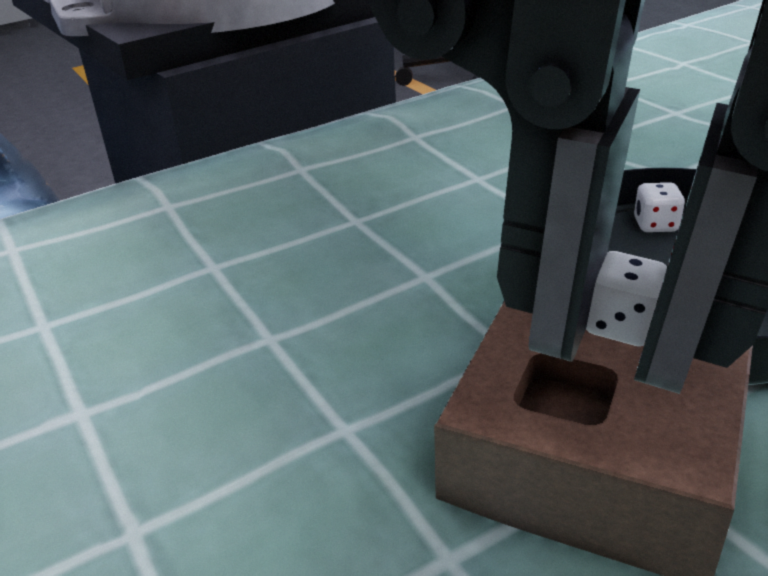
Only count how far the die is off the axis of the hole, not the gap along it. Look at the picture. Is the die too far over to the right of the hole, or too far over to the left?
right
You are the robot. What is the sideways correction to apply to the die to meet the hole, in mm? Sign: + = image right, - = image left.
-8 mm
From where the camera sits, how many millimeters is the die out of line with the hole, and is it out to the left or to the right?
8 mm, to the right
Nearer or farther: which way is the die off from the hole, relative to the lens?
Nearer
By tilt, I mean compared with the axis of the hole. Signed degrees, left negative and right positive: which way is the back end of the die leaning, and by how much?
+5°
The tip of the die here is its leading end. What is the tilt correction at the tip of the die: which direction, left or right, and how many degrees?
Right, 5°
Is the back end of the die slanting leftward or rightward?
It slants rightward.
